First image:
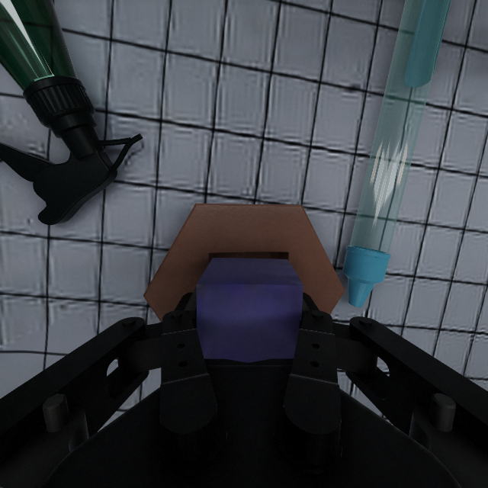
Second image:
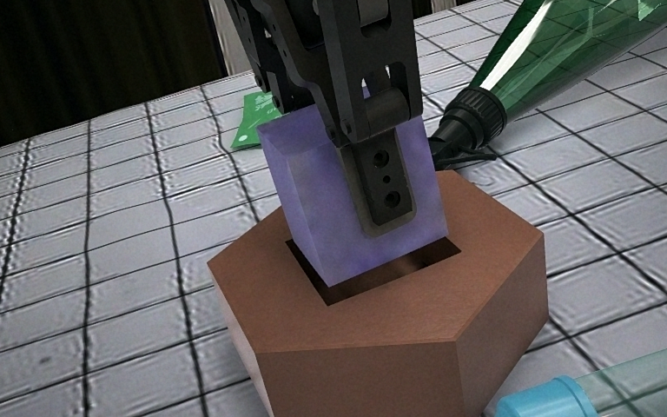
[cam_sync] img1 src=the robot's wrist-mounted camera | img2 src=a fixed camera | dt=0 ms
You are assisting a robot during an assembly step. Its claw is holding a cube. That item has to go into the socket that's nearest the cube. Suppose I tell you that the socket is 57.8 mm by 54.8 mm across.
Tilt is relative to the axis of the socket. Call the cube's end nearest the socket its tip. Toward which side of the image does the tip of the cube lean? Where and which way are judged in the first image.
Right
